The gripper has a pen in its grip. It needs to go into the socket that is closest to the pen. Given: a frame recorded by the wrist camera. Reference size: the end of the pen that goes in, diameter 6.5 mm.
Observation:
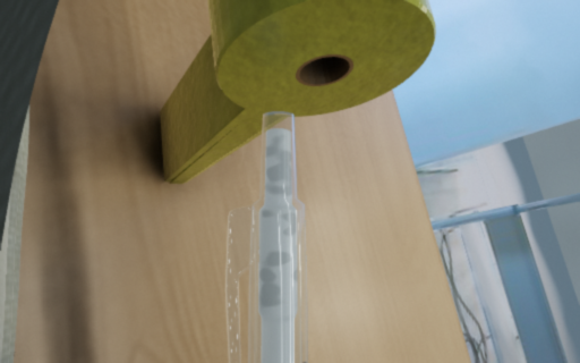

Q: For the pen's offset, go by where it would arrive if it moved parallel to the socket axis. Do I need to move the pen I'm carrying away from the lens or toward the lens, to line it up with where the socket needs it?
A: I need to move it toward the lens.
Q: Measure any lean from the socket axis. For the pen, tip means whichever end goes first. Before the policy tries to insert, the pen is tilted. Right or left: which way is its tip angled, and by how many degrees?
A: Right, 9 degrees
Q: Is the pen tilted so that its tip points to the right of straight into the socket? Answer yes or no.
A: yes
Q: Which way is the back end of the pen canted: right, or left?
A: It's canted left.
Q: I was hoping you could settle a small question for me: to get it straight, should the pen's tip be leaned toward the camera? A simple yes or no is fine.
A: No
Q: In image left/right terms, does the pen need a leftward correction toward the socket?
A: No
